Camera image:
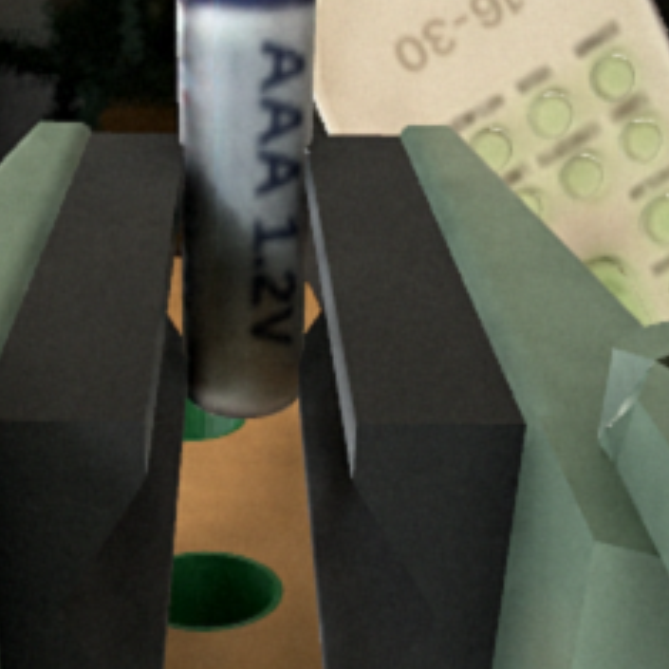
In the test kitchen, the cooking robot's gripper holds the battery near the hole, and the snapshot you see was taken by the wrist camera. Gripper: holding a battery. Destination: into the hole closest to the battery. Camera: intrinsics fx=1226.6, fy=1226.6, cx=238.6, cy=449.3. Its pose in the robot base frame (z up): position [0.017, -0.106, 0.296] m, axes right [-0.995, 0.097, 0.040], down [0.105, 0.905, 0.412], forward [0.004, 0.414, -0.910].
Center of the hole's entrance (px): [205, 589]
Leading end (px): [242, 396]
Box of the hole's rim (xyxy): [134, 555, 275, 627]
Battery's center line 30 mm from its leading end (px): [247, 40]
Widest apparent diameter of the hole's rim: 140 px
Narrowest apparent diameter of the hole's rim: 72 px
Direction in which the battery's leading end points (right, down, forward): [-0.01, 0.87, 0.49]

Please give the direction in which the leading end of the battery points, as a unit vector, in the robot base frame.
[0.10, 0.99, -0.09]

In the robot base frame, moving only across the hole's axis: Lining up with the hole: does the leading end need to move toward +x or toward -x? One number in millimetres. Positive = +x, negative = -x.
3.3

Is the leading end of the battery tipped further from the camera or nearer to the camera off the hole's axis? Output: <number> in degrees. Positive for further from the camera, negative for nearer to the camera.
5

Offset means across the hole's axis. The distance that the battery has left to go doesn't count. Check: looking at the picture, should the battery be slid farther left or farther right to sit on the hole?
Farther left

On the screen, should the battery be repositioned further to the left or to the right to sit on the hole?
It should be repositioned further to the left.

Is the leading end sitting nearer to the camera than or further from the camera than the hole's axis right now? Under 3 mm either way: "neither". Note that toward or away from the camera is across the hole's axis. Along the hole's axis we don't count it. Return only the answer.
neither

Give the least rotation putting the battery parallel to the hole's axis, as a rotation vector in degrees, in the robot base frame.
[5, -1, 0]

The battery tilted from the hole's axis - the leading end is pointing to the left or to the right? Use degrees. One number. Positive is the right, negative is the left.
0

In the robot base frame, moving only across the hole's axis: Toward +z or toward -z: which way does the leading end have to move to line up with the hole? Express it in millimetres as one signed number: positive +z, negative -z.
0.3
